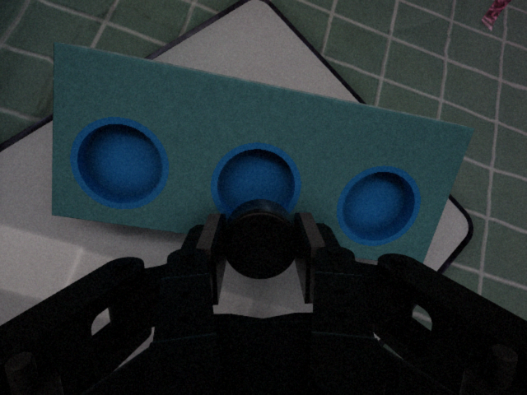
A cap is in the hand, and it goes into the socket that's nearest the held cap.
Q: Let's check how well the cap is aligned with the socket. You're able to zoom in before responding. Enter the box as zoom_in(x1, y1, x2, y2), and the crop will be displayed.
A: zoom_in(140, 135, 400, 395)
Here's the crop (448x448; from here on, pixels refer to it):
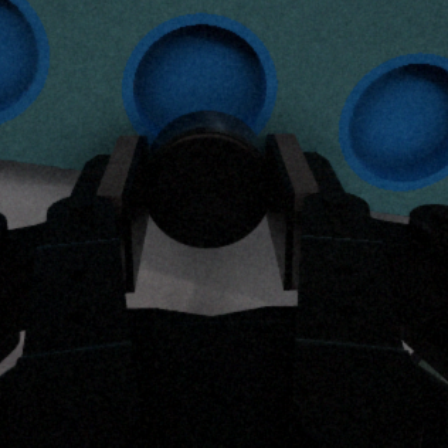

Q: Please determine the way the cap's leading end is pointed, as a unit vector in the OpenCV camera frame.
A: [-0.03, -0.25, 0.97]

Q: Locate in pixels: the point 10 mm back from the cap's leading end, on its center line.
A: (207, 182)

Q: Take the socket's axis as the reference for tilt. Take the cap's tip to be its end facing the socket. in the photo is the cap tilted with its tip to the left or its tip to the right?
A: right

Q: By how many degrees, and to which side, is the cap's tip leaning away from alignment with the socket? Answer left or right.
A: 2 degrees, right

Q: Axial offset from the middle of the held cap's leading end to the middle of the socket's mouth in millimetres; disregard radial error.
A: 4.0 mm

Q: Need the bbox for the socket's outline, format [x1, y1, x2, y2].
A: [133, 24, 266, 151]

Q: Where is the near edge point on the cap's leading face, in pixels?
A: (195, 110)

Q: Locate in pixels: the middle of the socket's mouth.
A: (200, 90)

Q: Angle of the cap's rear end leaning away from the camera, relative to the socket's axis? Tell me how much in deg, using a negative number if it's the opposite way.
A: -6

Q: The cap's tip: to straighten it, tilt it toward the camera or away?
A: Toward, by 6°.

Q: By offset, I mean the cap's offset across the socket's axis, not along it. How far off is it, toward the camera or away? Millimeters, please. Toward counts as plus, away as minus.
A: -19.5 mm

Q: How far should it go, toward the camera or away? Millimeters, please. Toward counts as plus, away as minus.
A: +19.5 mm

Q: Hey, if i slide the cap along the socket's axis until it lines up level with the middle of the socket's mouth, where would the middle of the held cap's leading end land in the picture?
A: (205, 161)

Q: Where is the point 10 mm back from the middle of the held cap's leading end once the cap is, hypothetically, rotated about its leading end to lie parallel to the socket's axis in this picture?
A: (209, 185)

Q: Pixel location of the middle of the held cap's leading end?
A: (206, 167)

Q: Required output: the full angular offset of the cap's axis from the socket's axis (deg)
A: 6
